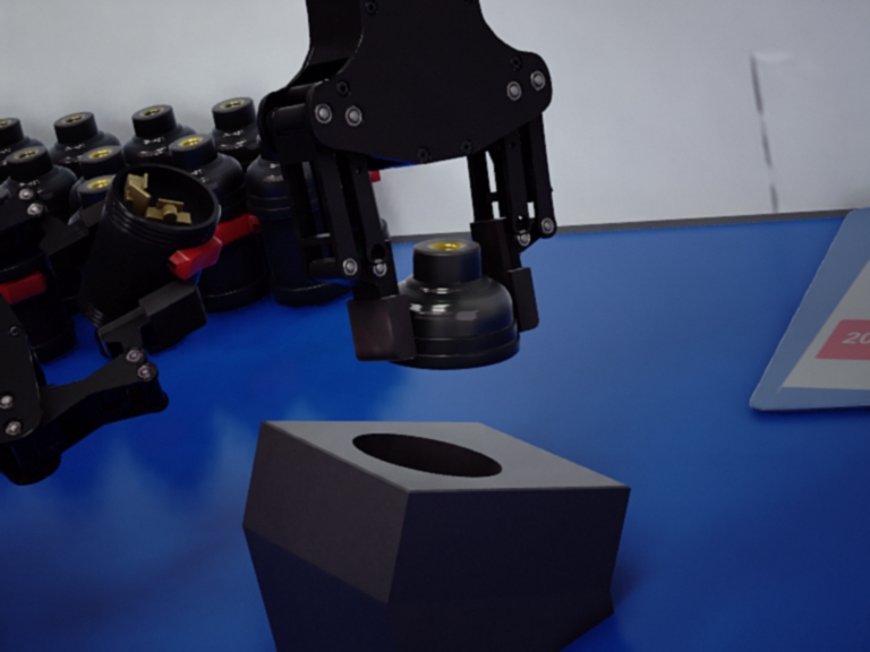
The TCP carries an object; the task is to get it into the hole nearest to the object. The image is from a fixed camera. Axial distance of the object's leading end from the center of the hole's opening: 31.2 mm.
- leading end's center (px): [448, 350]
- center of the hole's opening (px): [427, 454]
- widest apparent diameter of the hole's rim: 152 px
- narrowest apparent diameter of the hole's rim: 33 px
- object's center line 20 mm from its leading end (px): [447, 283]
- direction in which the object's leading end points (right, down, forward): [0.02, 0.97, 0.26]
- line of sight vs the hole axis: 77 degrees
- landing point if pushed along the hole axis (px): [428, 454]
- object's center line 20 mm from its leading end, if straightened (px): [461, 283]

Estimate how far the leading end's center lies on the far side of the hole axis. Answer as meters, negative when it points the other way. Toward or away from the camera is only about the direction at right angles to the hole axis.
0.0007

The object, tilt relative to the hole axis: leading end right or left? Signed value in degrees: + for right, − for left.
12

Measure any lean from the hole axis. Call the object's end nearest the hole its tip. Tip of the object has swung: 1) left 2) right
2

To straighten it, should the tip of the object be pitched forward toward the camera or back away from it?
The tip should be pitched forward toward the camera.
